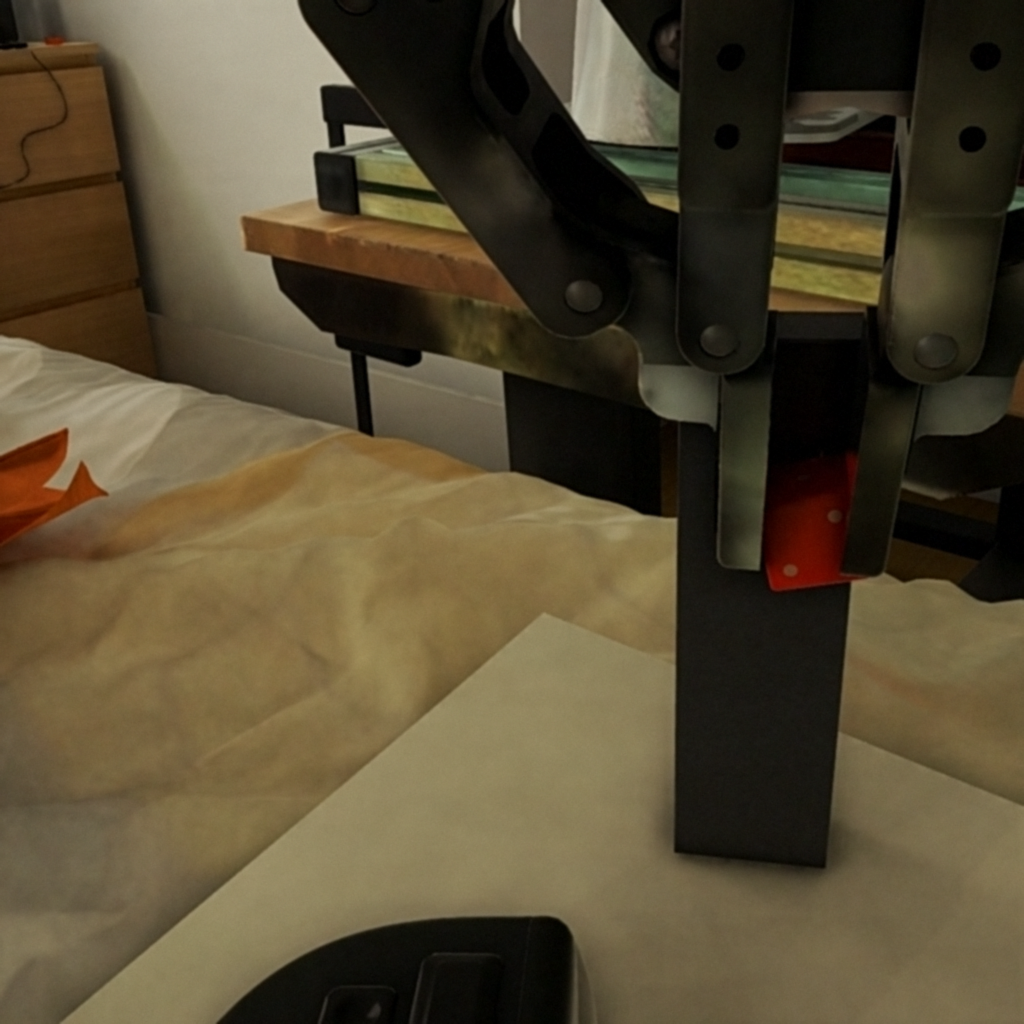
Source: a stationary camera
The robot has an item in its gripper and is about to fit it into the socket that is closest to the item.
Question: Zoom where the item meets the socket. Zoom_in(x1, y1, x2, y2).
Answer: zoom_in(620, 330, 990, 700)
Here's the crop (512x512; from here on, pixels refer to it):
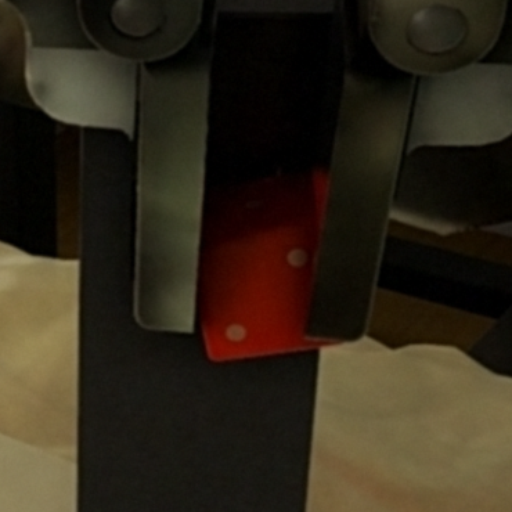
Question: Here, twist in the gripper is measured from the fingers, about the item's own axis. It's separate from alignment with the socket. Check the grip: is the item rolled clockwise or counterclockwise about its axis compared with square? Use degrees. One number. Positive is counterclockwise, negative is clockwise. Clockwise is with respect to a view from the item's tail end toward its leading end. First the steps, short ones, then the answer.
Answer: Across its leading end, its midline runs from x=201, y=245 to x=333, y=224
Square in the fingers, that would run from x=200, y=230 to x=334, y=240
So it's rolled about 15° counterclockwise
So: 15
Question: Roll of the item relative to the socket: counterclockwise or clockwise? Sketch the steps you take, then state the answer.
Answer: Across its leading end, its midline runs from x=201, y=245 to x=333, y=224
Matched to the socket, that would run from x=200, y=231 to x=334, y=238
So it's rolled about 13° counterclockwise
So: Counterclockwise
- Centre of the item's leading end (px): x=266, y=235
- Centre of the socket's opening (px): x=203, y=222
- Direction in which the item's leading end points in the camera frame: [0.23, -0.44, 0.87]
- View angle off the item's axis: 26°
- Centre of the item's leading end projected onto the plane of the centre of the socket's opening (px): x=265, y=220
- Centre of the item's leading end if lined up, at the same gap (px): x=202, y=237
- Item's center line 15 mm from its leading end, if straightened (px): x=269, y=292
